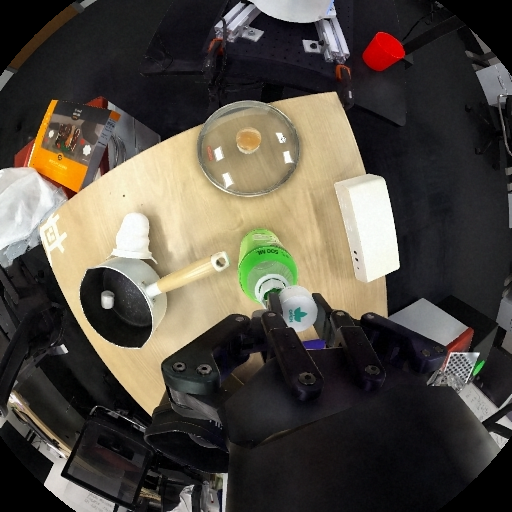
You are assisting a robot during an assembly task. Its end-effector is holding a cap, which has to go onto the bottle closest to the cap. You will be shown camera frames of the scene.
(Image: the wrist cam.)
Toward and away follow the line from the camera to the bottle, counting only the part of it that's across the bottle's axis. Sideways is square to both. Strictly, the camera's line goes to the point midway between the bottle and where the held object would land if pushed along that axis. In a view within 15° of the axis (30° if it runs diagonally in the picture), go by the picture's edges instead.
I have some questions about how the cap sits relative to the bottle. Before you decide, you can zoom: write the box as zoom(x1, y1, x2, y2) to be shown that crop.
zoom(240, 240, 360, 360)
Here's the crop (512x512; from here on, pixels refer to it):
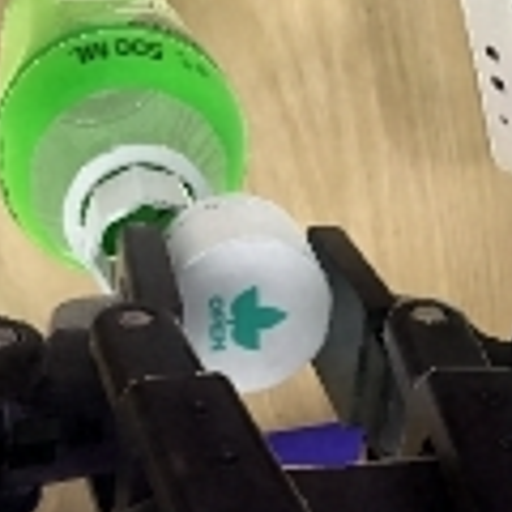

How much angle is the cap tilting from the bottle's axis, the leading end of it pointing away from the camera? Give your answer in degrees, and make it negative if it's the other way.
3

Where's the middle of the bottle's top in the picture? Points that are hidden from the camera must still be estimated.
(149, 255)

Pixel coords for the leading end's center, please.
(229, 268)

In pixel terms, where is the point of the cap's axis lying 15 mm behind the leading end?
(242, 304)

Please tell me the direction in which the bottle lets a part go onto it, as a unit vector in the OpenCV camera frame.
[-0.04, -0.25, 0.97]

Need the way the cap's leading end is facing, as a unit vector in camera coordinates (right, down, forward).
[0.01, -0.22, 0.98]

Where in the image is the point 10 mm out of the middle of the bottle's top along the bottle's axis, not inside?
(156, 279)

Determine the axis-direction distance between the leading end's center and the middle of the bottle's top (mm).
9.2

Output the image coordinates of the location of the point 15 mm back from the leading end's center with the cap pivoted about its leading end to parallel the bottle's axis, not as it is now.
(246, 307)

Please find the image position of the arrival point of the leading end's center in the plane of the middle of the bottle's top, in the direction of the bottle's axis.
(220, 246)

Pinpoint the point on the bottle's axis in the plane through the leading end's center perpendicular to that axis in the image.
(155, 277)
